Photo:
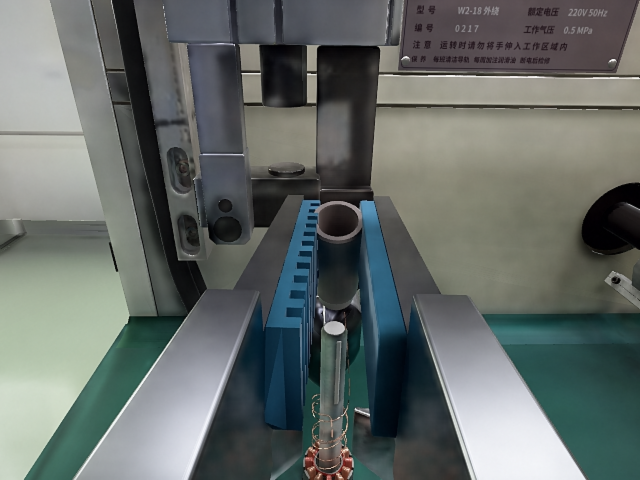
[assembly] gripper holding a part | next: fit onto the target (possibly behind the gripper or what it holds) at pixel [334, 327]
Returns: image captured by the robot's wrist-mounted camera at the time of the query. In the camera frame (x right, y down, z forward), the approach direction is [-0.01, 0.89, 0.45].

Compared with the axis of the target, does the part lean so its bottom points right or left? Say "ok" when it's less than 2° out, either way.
ok
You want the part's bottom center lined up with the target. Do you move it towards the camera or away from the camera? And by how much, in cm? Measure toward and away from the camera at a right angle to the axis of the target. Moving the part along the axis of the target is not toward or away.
0.18 cm away
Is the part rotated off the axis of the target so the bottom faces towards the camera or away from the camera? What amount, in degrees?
27° away
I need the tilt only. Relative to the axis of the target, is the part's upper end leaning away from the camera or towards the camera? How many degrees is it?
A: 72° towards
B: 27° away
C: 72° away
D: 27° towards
D
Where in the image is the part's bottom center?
x=335, y=294
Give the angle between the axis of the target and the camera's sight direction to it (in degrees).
51
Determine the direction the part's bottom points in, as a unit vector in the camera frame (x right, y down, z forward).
[0.02, 0.60, 0.80]
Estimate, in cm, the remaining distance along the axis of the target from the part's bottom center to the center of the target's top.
1.25 cm
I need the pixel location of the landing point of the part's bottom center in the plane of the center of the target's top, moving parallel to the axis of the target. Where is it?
x=334, y=332
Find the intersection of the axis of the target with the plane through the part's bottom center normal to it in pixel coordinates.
x=335, y=290
